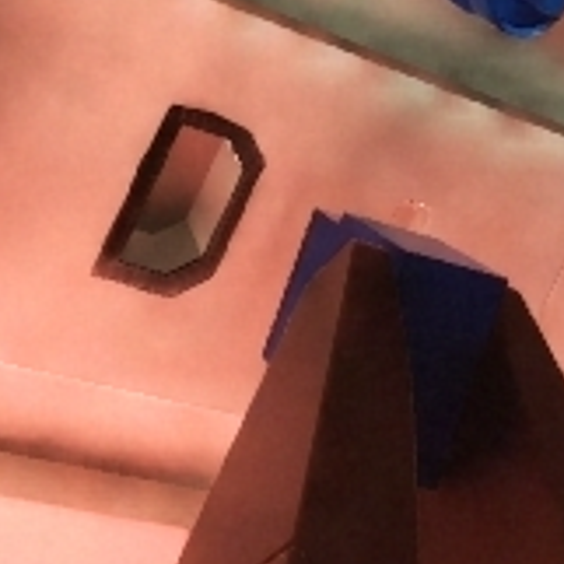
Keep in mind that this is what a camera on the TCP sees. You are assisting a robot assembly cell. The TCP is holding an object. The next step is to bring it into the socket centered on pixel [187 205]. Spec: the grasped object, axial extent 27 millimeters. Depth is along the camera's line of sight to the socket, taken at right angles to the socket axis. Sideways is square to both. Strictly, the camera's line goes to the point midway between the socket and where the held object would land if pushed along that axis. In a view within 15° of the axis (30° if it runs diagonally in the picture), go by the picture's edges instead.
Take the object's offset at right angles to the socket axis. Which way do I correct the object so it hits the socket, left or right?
left
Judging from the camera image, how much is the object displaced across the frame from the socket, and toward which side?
9.1 mm toward the right
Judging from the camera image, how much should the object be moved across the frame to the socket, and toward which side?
9.1 mm toward the left
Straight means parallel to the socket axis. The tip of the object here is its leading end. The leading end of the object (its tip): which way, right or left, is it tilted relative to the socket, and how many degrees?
Left, 8°
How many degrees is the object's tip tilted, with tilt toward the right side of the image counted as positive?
-8°
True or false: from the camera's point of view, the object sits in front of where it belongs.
False
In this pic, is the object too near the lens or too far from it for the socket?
Too far
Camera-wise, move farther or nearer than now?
Nearer
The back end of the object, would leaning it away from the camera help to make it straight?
Yes
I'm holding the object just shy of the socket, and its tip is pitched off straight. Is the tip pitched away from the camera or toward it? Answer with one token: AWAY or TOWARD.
AWAY
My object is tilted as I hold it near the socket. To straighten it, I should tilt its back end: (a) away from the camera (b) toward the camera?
a
